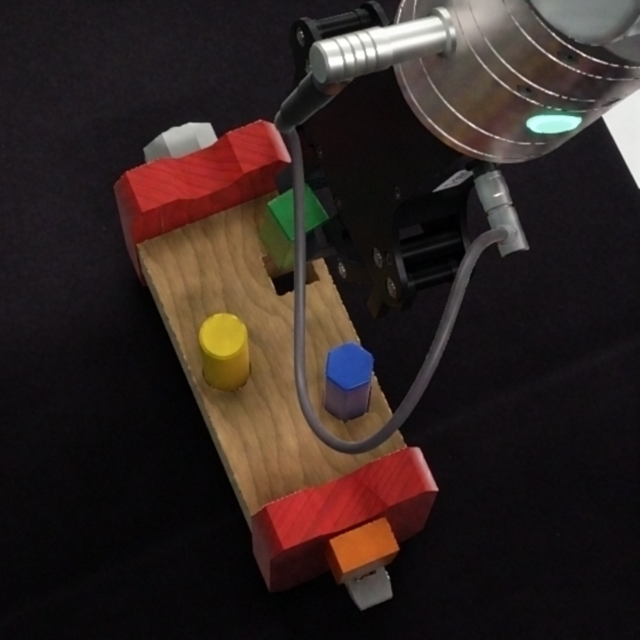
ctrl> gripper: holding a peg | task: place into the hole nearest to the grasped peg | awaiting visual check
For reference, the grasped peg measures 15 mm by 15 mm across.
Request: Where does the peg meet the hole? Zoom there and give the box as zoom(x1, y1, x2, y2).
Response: zoom(230, 180, 370, 320)
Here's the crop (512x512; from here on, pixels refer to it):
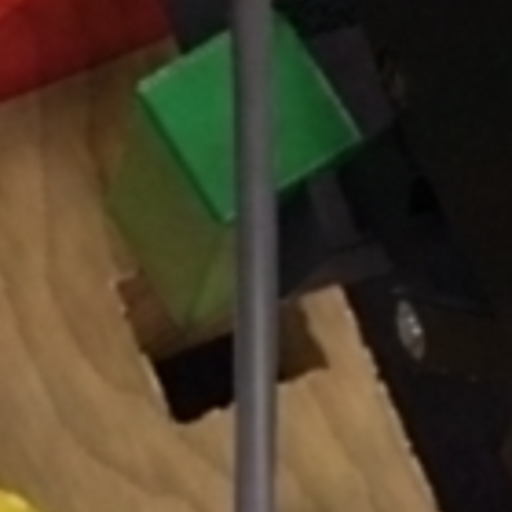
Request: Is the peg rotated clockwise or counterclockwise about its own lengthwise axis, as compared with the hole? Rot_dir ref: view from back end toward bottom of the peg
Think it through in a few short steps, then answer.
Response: Across its bottom, its midline runs from [166, 163] to [250, 296]
Matched to the hole, that would run from [178, 157] to [238, 302]
So it's rolled about 10° counterclockwise
Final answer: Counterclockwise
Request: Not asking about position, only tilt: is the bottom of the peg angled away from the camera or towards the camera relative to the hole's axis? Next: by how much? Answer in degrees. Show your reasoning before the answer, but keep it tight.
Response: If it were straight, the peg would be seen about 19° from end-on
It's seen about 11° from end-on
Its back end leans 19 - 11 = 8° towards the camera, so its bottom points away from the camera
Final answer: Away, 8°
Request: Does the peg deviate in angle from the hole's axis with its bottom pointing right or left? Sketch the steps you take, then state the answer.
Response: Bottom at [208, 229]
30 mm back along its center line: [230, 168]
If it were straight, that would be at [210, 122]
The difference has a component of 20.7 px right
At about 11.03 px/mm, that's 20.7 / 11.03 = 1.9 mm
Its back end leans asin(1.9 / 30) = 4° that way, so its bottom points left
Final answer: Left
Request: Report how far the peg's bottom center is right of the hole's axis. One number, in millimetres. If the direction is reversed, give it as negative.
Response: -1.3
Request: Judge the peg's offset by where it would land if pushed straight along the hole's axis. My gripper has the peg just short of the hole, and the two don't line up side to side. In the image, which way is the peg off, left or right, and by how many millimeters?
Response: Left, 1.3 mm
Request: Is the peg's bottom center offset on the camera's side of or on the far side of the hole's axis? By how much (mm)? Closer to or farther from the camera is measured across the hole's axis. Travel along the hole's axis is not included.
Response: Far side, 7.3 mm
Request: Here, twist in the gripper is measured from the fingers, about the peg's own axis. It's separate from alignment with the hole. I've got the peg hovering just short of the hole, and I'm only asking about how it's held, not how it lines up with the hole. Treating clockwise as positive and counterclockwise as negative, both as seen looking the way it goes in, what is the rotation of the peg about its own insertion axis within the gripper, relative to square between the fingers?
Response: -13°
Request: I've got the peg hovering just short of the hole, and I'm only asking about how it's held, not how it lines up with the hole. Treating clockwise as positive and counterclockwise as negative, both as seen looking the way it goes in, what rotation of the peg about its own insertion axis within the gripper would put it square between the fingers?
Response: 13°
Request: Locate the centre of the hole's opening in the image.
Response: [219, 323]
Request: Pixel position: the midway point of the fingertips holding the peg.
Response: [306, 122]
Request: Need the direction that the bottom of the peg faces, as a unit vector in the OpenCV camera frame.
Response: [-0.08, 0.15, 0.99]
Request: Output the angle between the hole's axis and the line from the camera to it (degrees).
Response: 18°
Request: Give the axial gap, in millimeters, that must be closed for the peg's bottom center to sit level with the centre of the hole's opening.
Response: 6.4 mm
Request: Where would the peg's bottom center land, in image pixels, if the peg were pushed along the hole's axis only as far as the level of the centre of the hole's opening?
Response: [207, 251]
